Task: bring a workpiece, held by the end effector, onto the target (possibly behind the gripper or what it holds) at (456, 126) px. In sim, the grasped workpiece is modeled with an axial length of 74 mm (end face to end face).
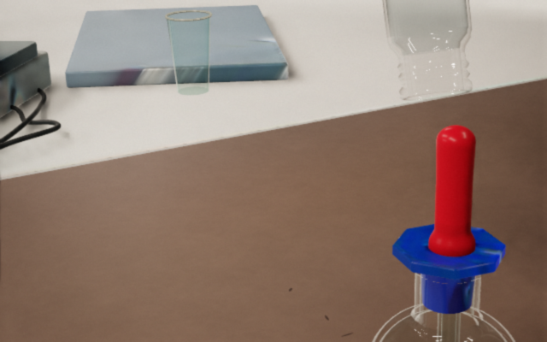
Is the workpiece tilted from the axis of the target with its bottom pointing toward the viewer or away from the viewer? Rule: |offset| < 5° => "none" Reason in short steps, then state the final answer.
If it were straight, the workpiece would be seen about 74° from end-on
It's seen about 85° from end-on
Its rear end leans 85 - 74 = 11° away from the viewer, so its bottom points toward the viewer
Answer: Toward
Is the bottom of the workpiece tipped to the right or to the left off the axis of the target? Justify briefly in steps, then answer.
Bottom at (436, 95)
20 mm back along its center line: (429, 32)
If it were straight, that would be at (438, 33)
The difference has a component of 9.2 px to the left
At about 3.23 px/mm, that's 9.2 / 3.23 = 2.8 mm
Its rear end leans asin(2.8 / 20) = 8° that way, so its bottom points to the right
Answer: Right
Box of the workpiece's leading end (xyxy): [399, 90, 473, 101]
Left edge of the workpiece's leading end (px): (399, 100)
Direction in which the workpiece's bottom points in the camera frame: [0.14, 0.98, 0.13]
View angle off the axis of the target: 72°
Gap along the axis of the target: 11.1 mm
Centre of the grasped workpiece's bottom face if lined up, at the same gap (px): (457, 93)
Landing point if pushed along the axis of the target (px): (435, 128)
